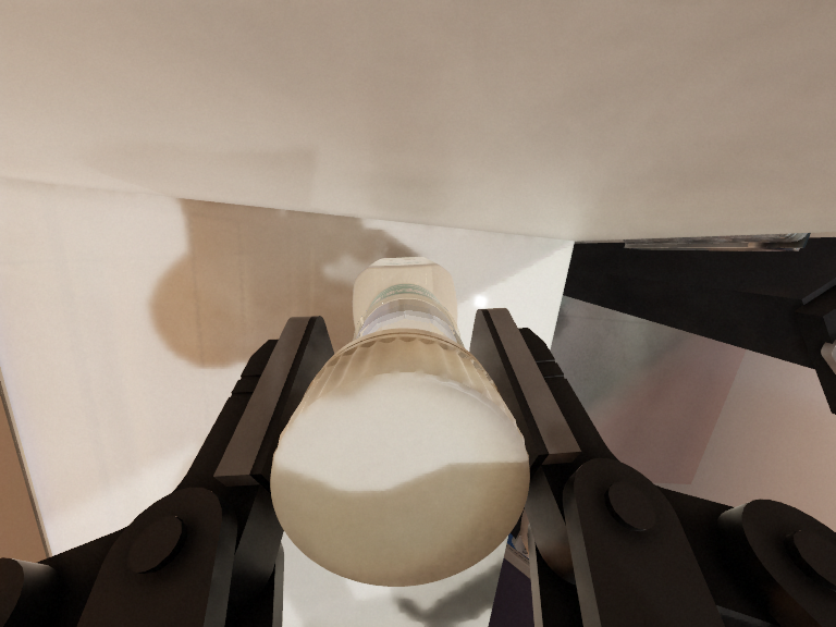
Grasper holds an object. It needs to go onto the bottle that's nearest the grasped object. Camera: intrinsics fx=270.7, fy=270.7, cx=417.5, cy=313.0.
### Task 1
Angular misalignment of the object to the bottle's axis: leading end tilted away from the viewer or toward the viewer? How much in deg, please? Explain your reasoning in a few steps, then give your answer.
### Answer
Leading end at [404, 417]
10 mm back along its center line: [403, 450]
If it were straight, that would be at [404, 450]
The difference has a component of 0.6 px toward the viewer
At about 4.66 px/mm, that's 0.6 / 4.66 = 0.1 mm
Its rear end leans asin(0.1 / 10) = 1° that way, so its leading end points away from the viewer
=> 1° away

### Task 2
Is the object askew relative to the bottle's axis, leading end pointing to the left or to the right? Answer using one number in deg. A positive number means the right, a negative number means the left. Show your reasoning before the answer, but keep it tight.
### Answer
Leading end at [404, 417]
10 mm back along its center line: [403, 450]
If it were straight, that would be at [404, 450]
The difference has a component of 0.6 px to the left
At about 5.48 px/mm, that's 0.6 / 5.48 = 0.1 mm
Its rear end leans asin(0.1 / 10) = 1° that way, so its leading end points to the right
=> 1

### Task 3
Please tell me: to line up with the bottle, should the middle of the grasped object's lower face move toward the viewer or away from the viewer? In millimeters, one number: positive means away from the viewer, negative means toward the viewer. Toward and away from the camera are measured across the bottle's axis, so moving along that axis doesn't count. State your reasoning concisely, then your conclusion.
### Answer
Leading end at [404, 417], bottle at [408, 367]
Gap along the axis ≈ 28.7 mm
Pushed straight on, it lands at [403, 363]
Its miss has a component of 4.8 px toward the viewer
Scale that way ≈ 2.87 px/mm
Offset = 4.8 / 2.87 = 1.7 mm
=> 1.7

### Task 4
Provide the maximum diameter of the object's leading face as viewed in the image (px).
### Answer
188

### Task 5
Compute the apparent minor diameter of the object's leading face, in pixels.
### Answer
166

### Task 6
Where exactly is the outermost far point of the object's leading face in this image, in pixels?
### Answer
[407, 495]

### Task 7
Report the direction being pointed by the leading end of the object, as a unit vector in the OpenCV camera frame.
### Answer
[-0.05, -0.22, 0.97]
